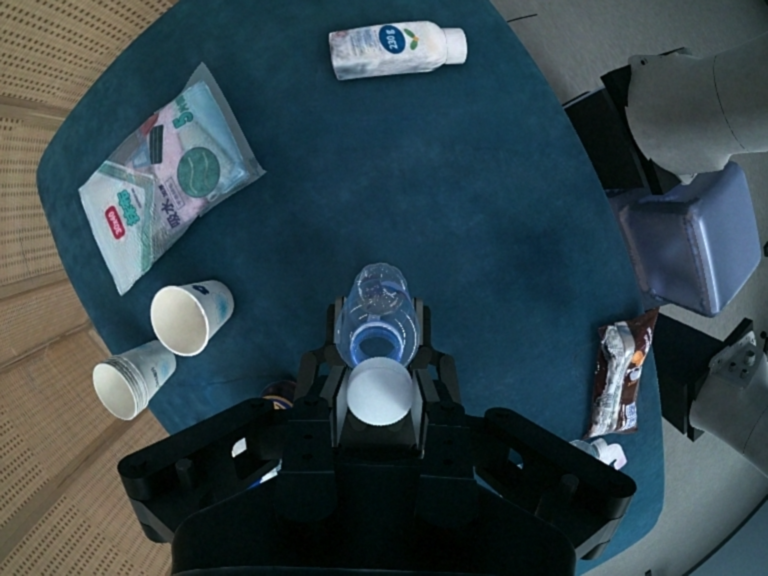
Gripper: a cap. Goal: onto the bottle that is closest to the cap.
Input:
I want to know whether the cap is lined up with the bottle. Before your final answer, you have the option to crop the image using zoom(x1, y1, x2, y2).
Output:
zoom(320, 280, 440, 400)
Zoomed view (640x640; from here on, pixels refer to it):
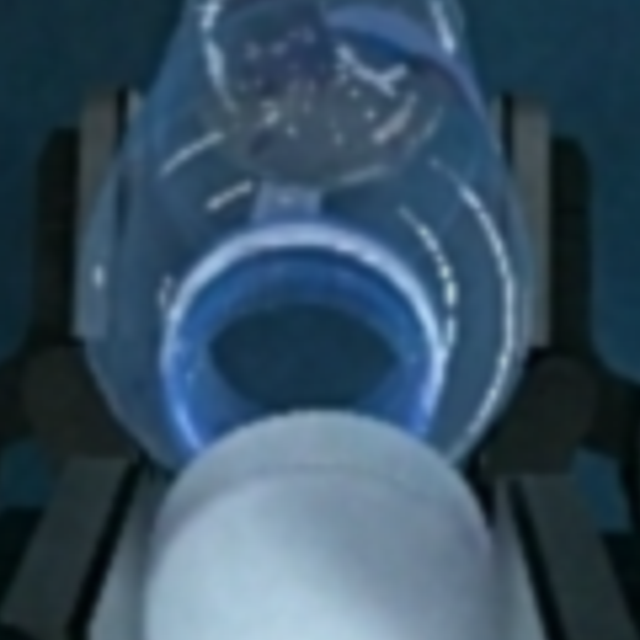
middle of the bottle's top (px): [298, 409]
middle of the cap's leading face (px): [320, 570]
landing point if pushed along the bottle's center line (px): [325, 436]

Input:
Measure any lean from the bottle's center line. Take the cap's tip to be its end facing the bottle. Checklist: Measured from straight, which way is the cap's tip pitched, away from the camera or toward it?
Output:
The tip is pitched 4° away from the camera.
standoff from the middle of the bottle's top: 29.2 mm
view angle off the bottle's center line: 24 degrees

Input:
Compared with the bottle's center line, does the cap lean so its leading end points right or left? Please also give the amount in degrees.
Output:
right, 1 degree
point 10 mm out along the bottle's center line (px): [296, 449]
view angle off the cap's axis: 25 degrees

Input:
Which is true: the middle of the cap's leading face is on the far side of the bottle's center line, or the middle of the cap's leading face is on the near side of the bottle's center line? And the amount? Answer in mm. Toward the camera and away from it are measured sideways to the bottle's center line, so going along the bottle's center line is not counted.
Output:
far side, 3.1 mm

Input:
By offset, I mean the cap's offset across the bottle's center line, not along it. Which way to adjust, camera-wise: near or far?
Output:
Near.
